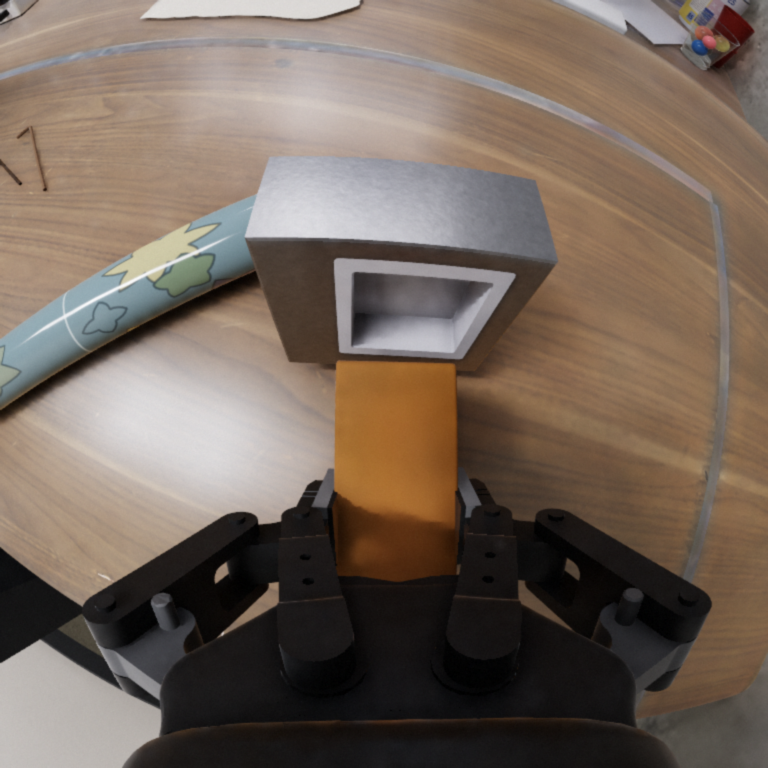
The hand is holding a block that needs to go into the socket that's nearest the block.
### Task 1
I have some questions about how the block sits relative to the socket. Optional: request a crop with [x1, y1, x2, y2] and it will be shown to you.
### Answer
[190, 260, 620, 690]
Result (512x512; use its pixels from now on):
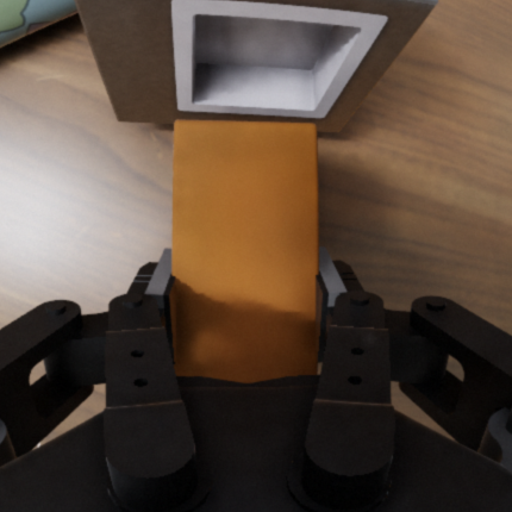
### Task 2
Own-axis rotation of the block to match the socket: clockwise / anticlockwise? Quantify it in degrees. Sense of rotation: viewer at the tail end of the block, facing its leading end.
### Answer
clockwise, 6°
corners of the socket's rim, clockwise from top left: (192, 13), (362, 27), (314, 110), (191, 104)
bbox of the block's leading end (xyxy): [173, 117, 317, 150]
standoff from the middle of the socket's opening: 15.6 mm
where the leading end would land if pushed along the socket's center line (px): (245, 95)
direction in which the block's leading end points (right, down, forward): [0.03, -0.99, 0.17]
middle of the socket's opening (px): (265, 70)
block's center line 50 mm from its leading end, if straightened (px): (242, 285)
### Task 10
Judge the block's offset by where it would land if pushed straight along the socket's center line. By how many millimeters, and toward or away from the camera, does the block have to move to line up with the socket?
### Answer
18.6 mm toward the camera.
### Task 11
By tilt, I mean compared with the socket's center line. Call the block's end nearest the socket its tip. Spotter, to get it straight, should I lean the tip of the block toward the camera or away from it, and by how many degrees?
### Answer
Away from the camera, 10°
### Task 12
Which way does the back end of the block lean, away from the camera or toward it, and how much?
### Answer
Away from the camera, 10 degrees.
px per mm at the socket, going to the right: 3.1
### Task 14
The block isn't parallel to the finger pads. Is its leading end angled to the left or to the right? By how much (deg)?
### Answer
right, 2°
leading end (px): (245, 136)
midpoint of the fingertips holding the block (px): (245, 281)
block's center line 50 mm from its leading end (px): (240, 284)
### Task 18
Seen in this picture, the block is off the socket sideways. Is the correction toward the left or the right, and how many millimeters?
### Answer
Toward the right, 6.5 mm
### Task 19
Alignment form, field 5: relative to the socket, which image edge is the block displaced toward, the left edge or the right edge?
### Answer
Left edge
